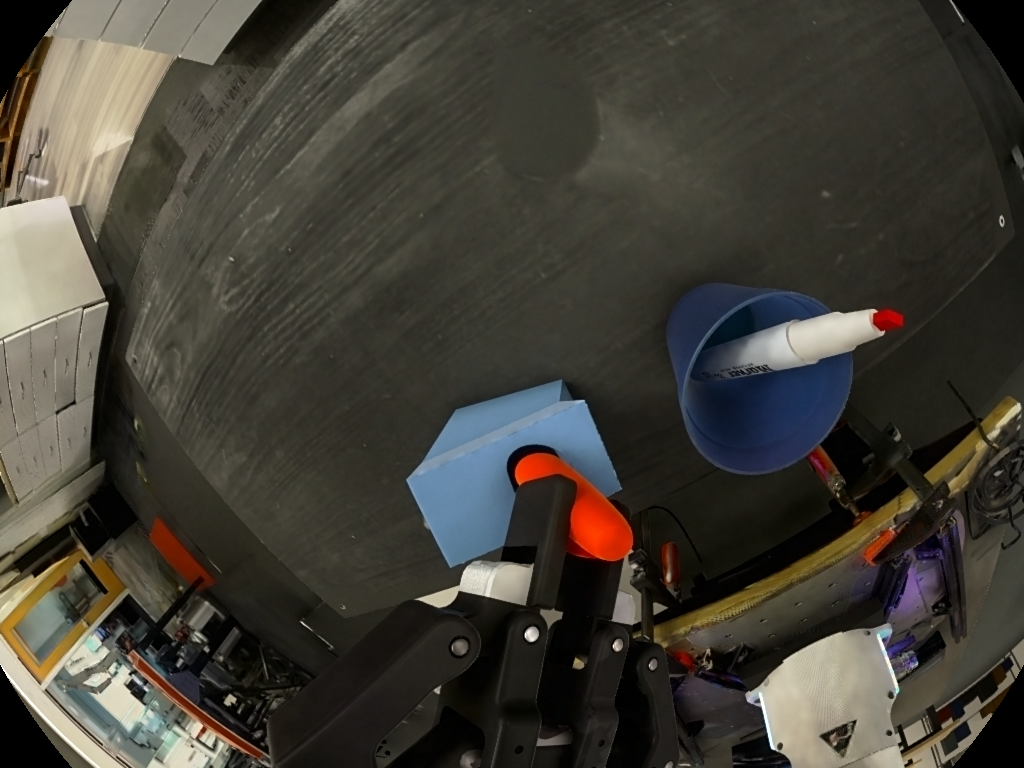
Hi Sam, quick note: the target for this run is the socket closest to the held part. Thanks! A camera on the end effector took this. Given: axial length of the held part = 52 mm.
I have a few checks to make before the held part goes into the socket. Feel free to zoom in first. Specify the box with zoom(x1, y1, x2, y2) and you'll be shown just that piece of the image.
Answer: zoom(470, 360, 680, 570)
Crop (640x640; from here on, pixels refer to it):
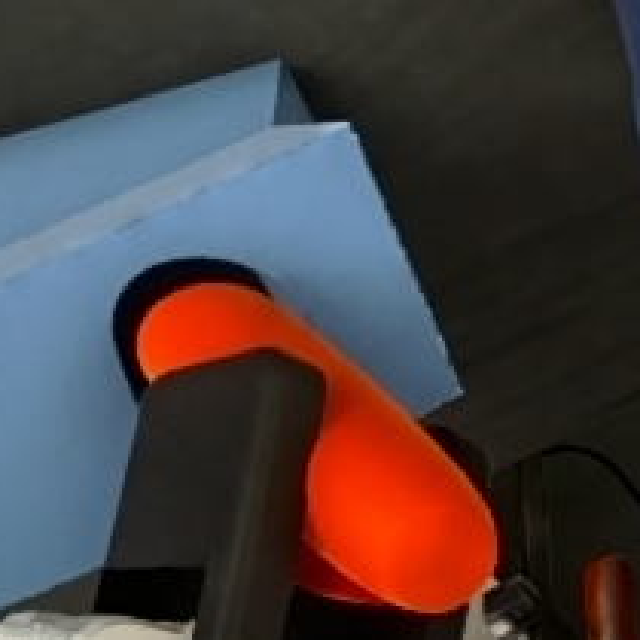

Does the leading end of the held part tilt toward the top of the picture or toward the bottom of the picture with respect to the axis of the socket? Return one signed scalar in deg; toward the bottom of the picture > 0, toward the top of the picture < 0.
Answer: -13

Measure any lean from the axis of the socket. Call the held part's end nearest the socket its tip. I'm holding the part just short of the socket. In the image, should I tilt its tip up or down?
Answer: Down

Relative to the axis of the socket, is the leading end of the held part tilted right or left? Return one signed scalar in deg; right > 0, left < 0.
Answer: -14

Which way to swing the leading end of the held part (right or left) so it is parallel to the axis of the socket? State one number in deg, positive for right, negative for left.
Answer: 14
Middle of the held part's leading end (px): [217, 354]
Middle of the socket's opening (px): [215, 350]
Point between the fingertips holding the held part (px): [319, 415]
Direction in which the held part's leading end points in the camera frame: [-0.32, -0.17, 0.93]

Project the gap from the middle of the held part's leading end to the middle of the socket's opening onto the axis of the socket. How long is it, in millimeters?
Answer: Unclear when looking along the axis: about 0 to 10 mm. A look from the side would help.
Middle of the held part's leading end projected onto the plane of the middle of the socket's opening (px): [212, 349]
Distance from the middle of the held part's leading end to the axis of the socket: 0 mm
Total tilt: 19°
